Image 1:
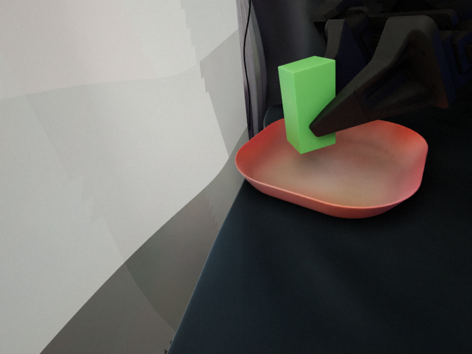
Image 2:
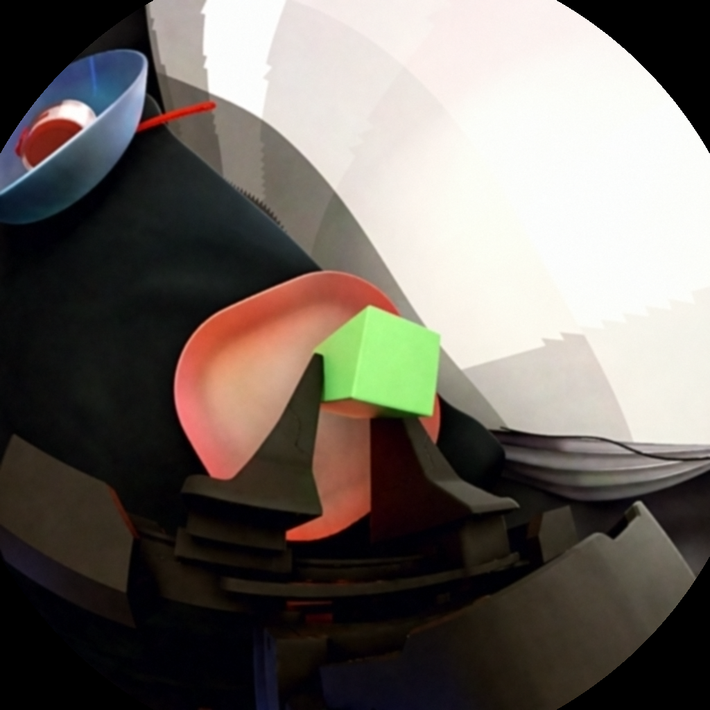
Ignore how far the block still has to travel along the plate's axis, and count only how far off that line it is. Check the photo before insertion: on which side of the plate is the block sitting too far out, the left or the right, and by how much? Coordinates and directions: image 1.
The left, 11.9 mm
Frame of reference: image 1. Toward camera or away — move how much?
4.6 mm away from the camera.
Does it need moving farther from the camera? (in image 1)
Yes.
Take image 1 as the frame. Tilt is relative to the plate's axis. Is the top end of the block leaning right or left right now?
Left
